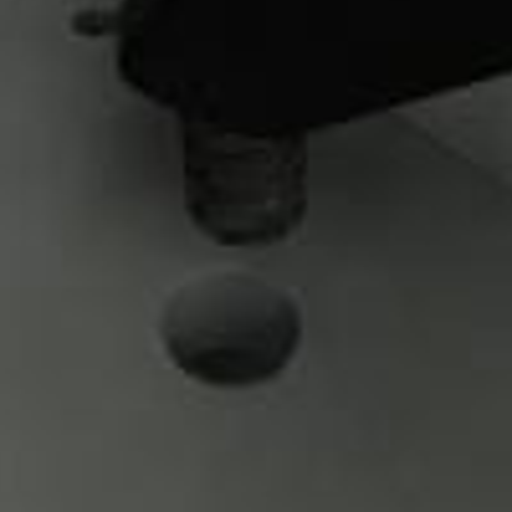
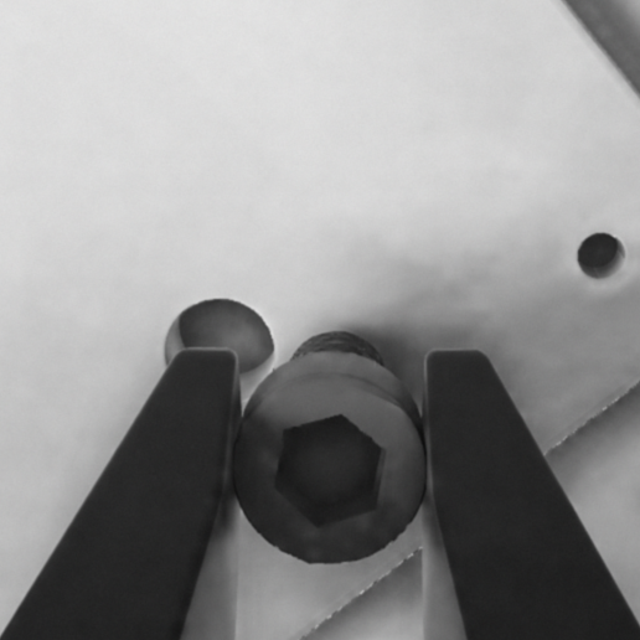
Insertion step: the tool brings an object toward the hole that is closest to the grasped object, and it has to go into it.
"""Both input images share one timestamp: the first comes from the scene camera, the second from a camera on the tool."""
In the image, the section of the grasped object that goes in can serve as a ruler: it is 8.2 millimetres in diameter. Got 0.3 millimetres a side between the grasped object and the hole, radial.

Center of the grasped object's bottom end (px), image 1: (246, 205)
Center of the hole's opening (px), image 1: (230, 323)
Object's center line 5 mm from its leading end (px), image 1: (244, 156)
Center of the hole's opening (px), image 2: (220, 352)
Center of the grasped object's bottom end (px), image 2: (336, 380)
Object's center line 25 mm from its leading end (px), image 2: (330, 458)
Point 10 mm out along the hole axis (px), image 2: (207, 386)
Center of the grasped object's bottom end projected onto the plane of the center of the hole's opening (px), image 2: (336, 378)
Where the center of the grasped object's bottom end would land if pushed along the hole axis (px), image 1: (246, 209)
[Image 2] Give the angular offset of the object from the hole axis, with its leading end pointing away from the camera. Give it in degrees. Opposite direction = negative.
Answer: 4
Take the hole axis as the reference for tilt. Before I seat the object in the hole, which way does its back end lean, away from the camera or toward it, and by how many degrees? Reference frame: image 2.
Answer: Toward the camera, by 4 degrees.
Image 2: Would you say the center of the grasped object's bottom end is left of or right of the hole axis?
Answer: Right
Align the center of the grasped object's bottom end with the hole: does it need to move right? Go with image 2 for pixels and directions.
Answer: No
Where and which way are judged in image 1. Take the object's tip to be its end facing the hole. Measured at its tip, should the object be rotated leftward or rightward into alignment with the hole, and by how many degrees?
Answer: Leftward, 4°
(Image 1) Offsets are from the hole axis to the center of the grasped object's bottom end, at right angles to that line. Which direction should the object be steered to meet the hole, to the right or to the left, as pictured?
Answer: It should be steered to the left.
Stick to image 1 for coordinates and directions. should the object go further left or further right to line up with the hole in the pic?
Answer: further left
